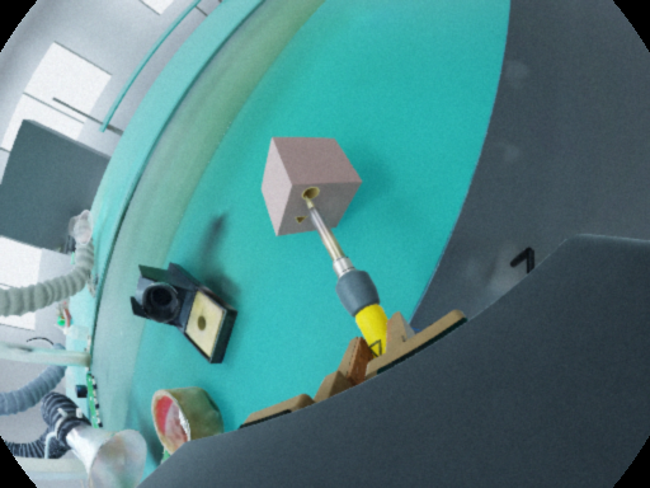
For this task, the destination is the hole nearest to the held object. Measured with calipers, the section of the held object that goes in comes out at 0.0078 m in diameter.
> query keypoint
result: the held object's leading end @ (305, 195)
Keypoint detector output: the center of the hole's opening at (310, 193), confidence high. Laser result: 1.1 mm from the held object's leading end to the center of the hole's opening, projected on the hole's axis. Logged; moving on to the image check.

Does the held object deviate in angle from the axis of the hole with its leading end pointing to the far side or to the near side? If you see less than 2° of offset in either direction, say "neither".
far side
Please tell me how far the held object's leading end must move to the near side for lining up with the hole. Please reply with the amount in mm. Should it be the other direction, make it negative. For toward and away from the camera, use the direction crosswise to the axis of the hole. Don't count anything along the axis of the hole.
-1.4
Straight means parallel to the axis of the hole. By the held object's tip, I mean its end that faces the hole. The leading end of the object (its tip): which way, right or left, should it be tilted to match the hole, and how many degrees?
Right, 3°
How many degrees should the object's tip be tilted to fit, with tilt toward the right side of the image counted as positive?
3°
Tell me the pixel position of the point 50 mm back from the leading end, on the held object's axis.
(336, 252)
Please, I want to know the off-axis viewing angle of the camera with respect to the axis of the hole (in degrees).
53°
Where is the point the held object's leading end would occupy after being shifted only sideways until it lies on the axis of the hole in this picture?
(311, 194)
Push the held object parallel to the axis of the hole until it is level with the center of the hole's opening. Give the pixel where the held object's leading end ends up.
(305, 194)
